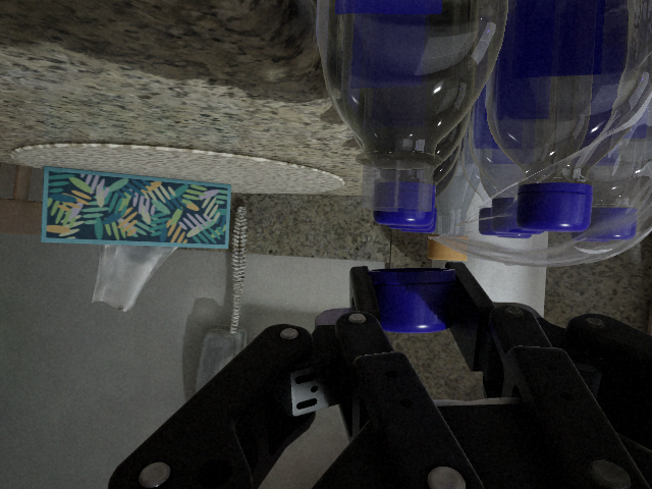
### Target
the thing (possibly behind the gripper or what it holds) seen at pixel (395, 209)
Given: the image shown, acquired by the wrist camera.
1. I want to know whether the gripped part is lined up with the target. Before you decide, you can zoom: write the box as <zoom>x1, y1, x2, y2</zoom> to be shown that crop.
<zoom>330, 170, 510, 350</zoom>
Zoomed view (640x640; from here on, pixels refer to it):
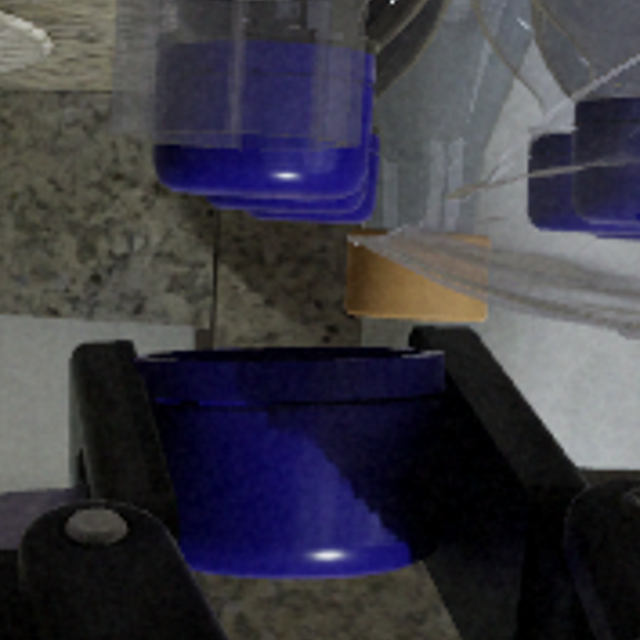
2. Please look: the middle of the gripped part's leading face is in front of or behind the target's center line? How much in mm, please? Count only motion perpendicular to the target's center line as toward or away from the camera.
Unclear from this view: probably between 11.0 mm in front and 11.0 mm behind. A closer look or another angle would help.
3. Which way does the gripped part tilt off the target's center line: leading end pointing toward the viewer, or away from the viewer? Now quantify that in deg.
away, 0.7°
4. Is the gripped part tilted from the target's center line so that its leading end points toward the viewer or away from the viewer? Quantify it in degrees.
away, 0.7°
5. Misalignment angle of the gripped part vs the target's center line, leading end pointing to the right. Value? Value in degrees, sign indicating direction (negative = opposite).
-4.4
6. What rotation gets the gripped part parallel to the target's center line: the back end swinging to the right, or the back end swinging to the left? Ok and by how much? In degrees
left, 4.4°
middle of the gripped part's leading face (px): (283,353)
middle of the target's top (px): (233,140)
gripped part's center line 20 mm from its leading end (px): (288,557)
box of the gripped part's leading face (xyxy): [128, 346, 445, 362]
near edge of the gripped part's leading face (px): (286,361)
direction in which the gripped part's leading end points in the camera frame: [-0.02, -1.00, 0.01]
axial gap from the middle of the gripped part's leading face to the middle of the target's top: 21.4 mm
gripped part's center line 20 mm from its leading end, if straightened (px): (272,556)
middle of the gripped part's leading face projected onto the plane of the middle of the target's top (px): (295,137)
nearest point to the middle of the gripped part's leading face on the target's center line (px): (222,345)
